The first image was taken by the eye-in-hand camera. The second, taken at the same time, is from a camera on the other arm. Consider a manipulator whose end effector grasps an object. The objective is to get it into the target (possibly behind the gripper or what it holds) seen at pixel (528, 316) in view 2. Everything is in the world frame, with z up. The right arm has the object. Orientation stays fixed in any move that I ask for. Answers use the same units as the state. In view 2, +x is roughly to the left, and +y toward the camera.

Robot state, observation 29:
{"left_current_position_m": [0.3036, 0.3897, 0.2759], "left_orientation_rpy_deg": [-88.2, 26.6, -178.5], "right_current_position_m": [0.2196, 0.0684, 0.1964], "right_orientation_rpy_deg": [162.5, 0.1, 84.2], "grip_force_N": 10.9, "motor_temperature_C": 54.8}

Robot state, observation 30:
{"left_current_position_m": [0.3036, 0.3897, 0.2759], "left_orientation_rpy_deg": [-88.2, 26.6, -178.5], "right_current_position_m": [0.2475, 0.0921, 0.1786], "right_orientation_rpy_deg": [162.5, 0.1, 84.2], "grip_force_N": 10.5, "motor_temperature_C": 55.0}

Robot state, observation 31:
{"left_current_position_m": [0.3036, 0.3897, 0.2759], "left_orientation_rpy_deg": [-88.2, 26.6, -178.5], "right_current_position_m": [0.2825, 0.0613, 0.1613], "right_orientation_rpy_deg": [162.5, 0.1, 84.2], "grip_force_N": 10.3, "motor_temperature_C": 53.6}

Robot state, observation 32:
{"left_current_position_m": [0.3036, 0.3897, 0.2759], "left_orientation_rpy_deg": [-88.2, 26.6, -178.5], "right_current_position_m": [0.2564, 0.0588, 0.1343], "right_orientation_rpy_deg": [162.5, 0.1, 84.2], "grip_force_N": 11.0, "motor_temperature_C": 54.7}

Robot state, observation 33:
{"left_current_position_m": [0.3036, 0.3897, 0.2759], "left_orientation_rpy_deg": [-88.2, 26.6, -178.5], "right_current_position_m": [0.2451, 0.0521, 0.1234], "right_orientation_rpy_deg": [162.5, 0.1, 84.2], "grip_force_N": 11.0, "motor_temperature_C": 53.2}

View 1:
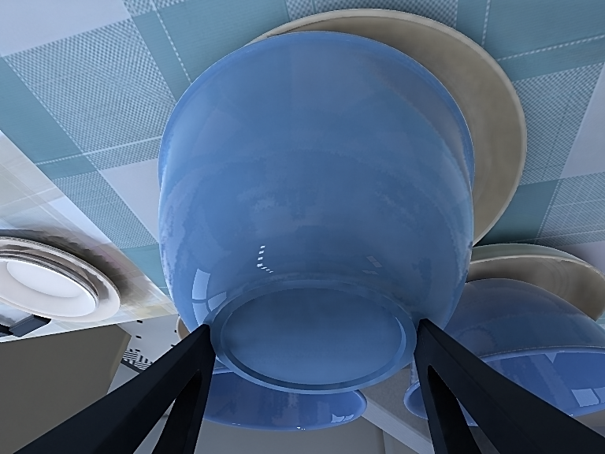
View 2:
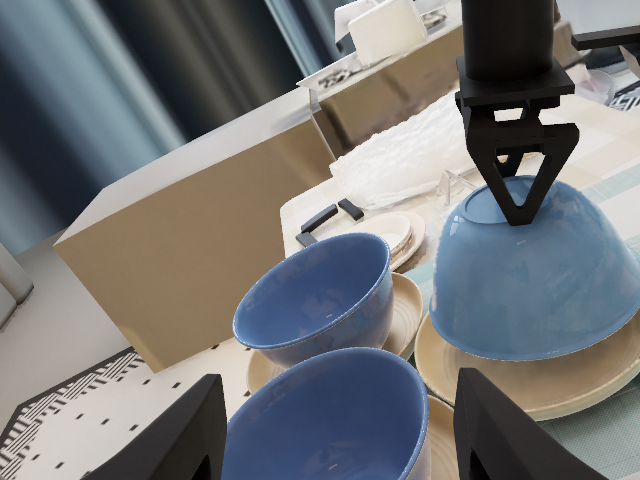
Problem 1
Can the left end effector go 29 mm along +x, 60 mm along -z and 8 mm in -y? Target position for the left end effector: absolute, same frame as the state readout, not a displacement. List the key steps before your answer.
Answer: Now at [0.3036, 0.3897, 0.2759]
Move by [0.0290, -0.0080, -0.0600]
x: 0.3036 + 0.0290 = 0.3326
y: 0.3897 - 0.0080 = 0.3817
z: 0.2759 - 0.0600 = 0.2159
So: [0.3326, 0.3817, 0.2159]
